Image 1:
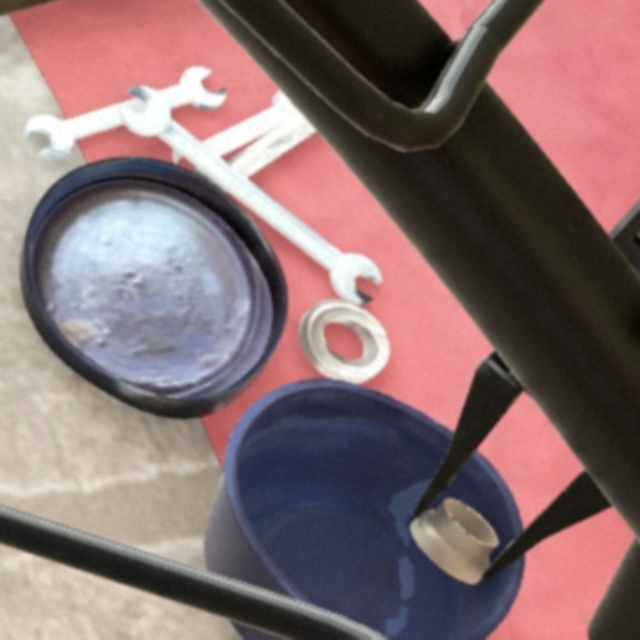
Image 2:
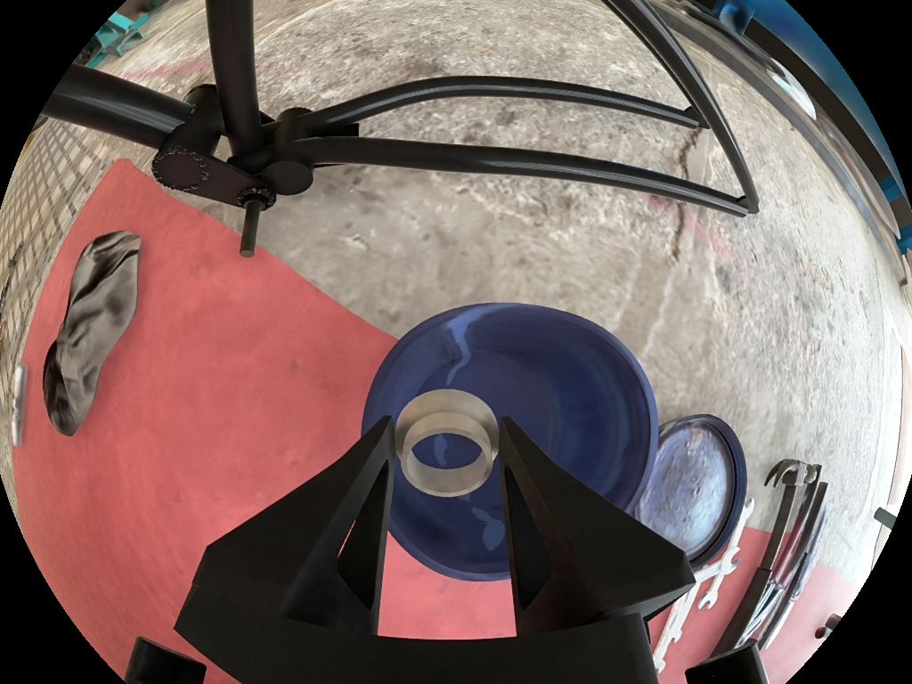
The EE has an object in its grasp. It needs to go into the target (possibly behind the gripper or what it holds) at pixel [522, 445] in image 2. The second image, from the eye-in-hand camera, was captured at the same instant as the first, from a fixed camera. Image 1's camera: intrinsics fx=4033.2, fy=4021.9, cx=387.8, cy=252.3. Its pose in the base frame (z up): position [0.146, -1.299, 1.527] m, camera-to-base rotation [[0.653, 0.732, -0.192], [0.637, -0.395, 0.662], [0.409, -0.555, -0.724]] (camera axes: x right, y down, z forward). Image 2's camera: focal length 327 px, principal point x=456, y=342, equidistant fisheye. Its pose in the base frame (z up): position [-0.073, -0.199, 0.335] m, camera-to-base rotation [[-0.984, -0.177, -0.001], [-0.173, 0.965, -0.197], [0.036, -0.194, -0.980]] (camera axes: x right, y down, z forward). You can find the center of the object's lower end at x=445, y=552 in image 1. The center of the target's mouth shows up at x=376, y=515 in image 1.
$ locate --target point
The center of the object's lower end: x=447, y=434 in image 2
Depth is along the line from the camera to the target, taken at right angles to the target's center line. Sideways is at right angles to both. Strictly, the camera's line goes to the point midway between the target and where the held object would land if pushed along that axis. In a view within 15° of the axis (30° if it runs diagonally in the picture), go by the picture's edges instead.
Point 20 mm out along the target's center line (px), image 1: x=395, y=492
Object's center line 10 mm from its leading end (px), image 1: x=459, y=535
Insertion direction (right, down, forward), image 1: [-0.41, 0.56, 0.72]
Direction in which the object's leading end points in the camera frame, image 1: [-0.62, 0.73, 0.29]
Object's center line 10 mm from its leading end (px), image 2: x=446, y=450
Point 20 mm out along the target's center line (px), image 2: x=534, y=451
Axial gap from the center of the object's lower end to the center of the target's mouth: 20 mm
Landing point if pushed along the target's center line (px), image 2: x=446, y=430
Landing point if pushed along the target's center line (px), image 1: x=425, y=576

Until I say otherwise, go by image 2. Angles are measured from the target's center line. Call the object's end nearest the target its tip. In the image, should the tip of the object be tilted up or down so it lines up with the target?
down

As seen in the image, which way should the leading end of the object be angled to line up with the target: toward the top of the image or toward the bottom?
bottom

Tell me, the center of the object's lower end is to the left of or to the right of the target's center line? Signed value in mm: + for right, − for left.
-33

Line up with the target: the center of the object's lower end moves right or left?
Right

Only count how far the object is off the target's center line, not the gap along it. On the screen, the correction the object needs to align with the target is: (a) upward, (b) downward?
(b) downward

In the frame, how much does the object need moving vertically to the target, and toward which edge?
8 mm, toward the bottom edge
